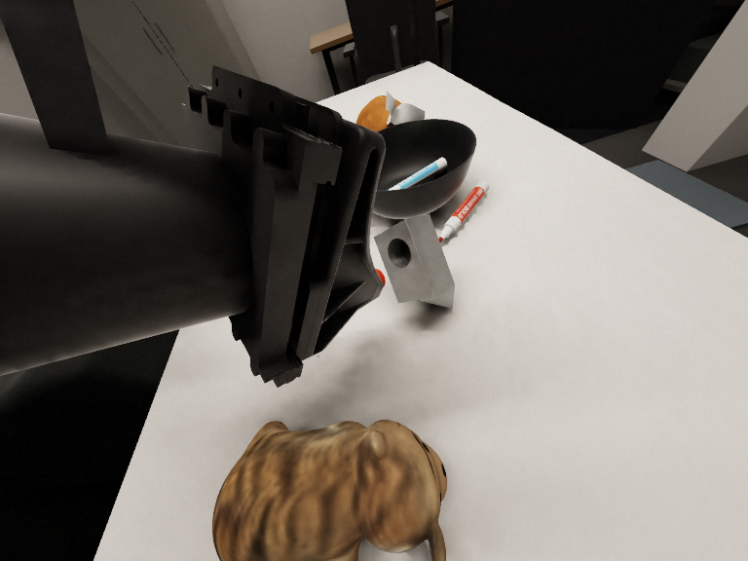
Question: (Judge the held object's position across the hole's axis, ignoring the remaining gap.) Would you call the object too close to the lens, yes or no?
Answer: No
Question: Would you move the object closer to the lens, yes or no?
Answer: Yes
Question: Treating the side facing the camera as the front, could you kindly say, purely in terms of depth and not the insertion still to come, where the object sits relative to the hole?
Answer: Behind it
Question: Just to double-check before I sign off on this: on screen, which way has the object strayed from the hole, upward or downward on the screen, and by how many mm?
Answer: Downward, 13.0 mm
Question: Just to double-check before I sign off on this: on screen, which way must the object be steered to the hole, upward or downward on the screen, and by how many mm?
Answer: Upward, 13.0 mm
